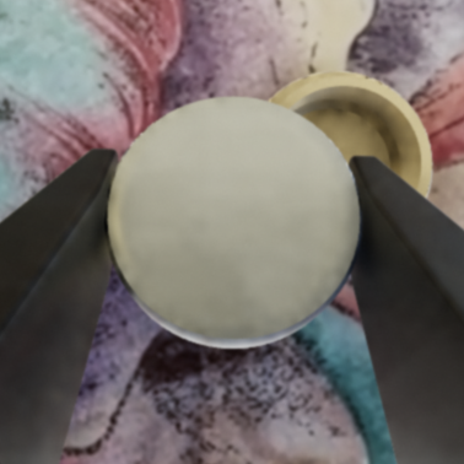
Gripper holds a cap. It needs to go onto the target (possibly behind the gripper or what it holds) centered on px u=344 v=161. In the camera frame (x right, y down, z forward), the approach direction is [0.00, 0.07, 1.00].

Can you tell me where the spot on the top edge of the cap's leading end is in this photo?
(232, 114)
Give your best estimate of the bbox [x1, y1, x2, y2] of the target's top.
[257, 75, 431, 249]
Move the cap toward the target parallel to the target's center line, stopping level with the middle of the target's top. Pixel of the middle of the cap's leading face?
(234, 219)
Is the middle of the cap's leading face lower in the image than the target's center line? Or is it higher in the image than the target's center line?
lower
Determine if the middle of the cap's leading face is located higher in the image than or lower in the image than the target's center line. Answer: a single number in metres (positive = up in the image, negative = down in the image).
-0.0111
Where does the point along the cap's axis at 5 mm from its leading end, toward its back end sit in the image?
(234, 213)
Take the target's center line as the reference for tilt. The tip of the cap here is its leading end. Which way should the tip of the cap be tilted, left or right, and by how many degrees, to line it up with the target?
Right, 2 degrees
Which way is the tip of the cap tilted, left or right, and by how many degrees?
Left, 2 degrees
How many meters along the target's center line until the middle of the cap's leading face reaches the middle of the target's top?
Hard to tell from nearly end-on: probably 0.0090 to 0.0220 m. A side view would settle it.
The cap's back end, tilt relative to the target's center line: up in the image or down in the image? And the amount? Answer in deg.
up, 18 degrees
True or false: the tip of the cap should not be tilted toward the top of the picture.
False
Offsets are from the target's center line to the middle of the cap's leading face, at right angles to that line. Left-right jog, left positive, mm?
-21.2 mm
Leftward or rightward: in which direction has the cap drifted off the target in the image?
Leftward
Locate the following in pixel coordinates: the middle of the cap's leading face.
(233, 222)
